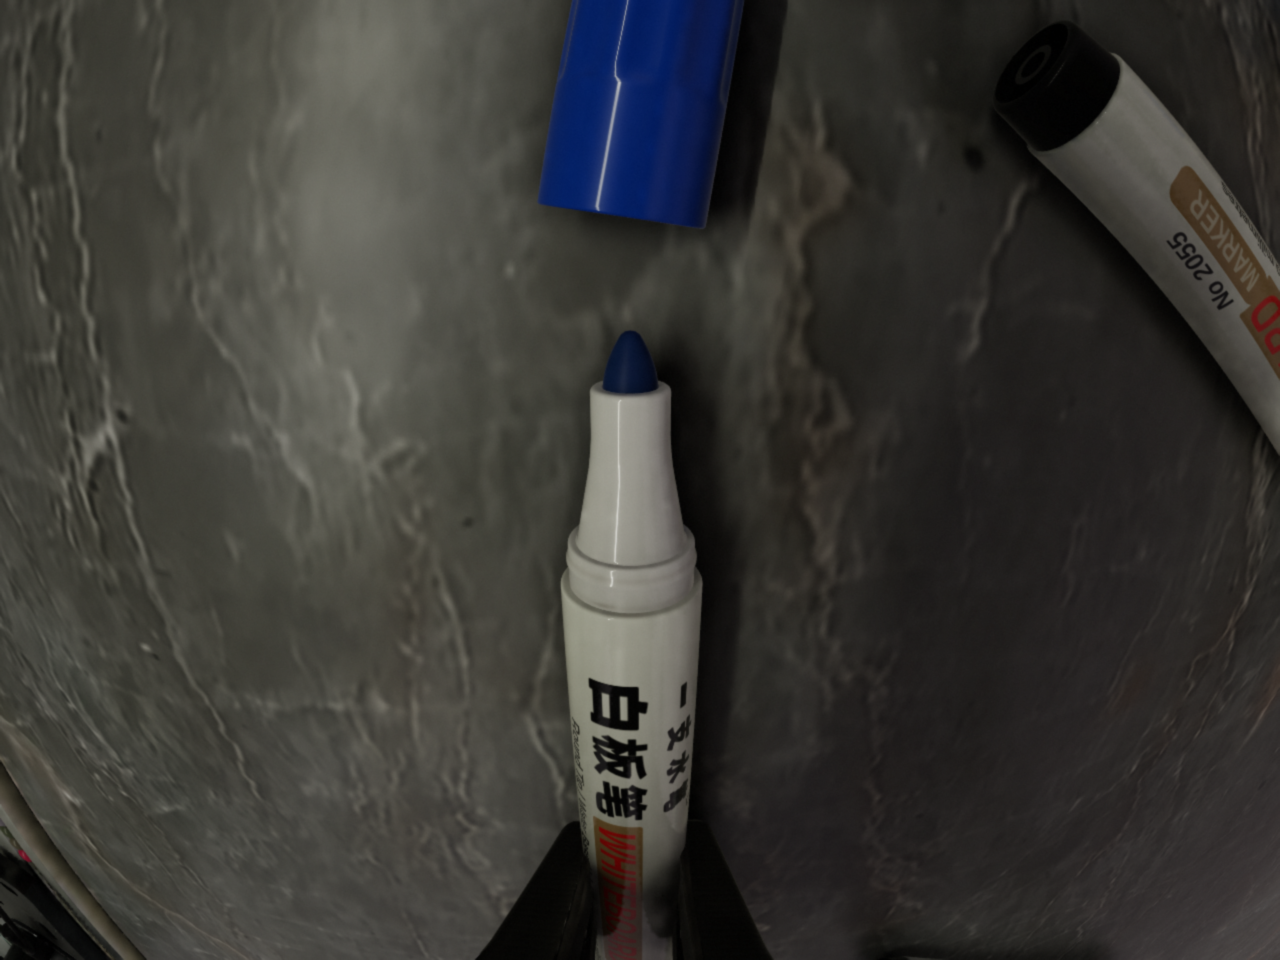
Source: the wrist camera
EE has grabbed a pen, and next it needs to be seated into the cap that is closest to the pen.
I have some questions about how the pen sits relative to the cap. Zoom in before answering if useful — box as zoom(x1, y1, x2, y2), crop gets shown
zoom(370, 20, 990, 640)
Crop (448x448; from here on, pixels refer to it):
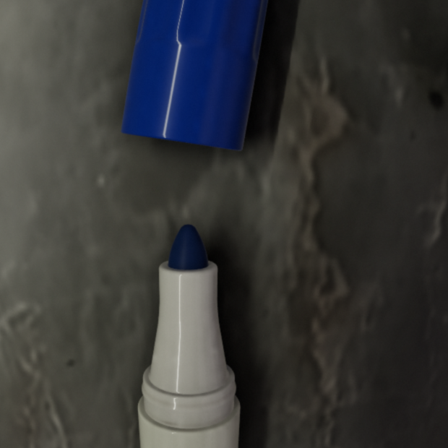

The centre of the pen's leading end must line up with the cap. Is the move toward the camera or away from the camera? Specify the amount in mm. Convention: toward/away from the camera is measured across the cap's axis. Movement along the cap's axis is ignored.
Hard to tell from this view: somewhere between 1.0 mm toward and 18.0 mm away. A closer look or another angle would help.

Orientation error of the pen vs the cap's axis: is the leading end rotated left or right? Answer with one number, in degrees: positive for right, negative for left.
-9.1

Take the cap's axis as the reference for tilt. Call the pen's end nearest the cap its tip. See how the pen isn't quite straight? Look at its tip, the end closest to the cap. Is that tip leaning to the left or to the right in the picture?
Left
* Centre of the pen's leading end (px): (188, 224)
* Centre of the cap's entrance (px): (181, 140)
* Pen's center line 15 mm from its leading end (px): (188, 343)
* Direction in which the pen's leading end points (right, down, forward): [0.00, -0.92, -0.39]
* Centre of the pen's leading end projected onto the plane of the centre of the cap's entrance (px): (201, 144)
